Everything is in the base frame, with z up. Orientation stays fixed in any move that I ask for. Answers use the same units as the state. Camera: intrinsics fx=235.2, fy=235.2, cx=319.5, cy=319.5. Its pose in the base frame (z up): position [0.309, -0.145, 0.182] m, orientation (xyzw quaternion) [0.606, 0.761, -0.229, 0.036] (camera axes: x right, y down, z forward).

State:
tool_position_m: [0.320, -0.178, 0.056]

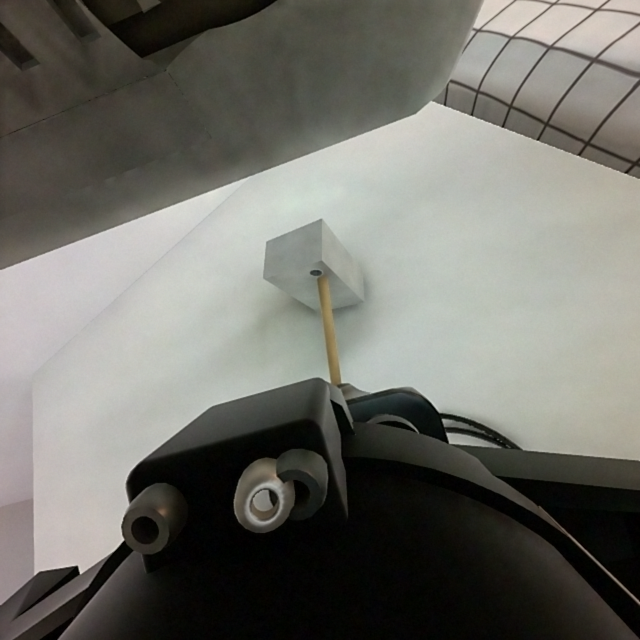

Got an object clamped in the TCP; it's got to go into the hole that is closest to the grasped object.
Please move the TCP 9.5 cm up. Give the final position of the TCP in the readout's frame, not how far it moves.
[0.320, -0.178, 0.151]
